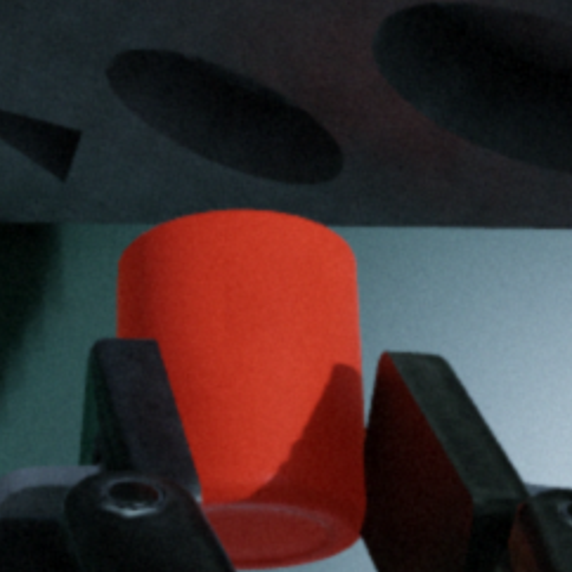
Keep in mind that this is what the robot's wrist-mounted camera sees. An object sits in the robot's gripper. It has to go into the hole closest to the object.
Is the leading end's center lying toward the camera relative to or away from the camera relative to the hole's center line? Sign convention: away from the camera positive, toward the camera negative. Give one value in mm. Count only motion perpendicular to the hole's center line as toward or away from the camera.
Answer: -7.5
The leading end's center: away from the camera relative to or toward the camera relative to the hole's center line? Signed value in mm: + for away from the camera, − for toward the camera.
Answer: -7.5
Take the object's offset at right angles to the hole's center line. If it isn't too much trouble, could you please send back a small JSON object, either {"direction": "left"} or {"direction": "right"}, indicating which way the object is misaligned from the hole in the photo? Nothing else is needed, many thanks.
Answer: {"direction": "right"}
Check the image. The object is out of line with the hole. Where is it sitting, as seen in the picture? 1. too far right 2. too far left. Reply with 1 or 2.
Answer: 1
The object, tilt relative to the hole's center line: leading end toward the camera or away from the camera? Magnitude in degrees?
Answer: 15 degrees away
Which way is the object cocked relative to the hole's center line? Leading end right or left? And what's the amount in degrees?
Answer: 22 degrees left
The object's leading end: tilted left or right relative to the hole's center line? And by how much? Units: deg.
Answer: 22 degrees left
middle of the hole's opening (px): (222, 119)
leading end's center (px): (235, 265)
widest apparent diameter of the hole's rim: 258 px
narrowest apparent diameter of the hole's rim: 91 px
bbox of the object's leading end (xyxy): [117, 207, 355, 317]
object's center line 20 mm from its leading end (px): (239, 414)
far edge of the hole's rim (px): (207, 159)
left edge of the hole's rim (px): (106, 67)
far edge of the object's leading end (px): (220, 316)
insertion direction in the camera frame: [0.43, -0.88, 0.21]
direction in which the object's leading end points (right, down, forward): [0.04, -0.89, 0.45]
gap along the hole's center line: 19.7 mm
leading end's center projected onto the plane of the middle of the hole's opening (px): (297, 130)
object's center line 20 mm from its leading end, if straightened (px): (169, 409)
